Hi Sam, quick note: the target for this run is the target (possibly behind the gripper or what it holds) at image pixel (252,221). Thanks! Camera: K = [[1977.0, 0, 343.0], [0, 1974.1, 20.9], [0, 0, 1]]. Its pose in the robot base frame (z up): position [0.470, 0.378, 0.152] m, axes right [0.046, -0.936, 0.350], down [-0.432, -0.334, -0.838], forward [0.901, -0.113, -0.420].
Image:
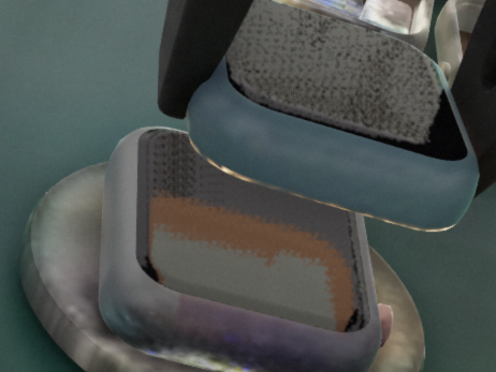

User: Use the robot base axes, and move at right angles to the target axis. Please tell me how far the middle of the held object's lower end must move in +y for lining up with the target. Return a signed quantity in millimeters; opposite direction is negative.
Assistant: 3.0

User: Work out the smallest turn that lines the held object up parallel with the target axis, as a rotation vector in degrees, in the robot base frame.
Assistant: [0, -6, 0]

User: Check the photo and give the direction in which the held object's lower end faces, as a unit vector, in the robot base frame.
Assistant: [-0.11, 0.00, -0.99]

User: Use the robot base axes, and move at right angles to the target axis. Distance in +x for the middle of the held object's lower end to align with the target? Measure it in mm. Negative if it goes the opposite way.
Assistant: -1.2

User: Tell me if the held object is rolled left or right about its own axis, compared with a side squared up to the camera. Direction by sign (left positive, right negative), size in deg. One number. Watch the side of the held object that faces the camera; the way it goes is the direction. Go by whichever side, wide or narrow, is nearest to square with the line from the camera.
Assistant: -14

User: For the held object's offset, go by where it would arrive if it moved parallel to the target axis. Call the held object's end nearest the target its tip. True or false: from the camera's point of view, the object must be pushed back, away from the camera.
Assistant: False

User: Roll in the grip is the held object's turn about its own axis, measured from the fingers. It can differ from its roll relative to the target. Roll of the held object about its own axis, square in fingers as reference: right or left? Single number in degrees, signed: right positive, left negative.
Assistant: -1

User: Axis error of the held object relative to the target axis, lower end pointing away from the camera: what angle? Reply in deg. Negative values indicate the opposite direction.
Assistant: -6

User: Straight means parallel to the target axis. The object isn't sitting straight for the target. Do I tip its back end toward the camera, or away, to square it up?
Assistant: Toward
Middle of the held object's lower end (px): (313, 131)
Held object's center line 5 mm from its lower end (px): (327, 97)
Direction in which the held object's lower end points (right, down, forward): [-0.35, 0.88, 0.32]
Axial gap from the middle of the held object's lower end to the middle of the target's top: 15.3 mm
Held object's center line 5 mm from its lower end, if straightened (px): (327, 99)
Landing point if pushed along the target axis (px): (274, 224)
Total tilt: 6°
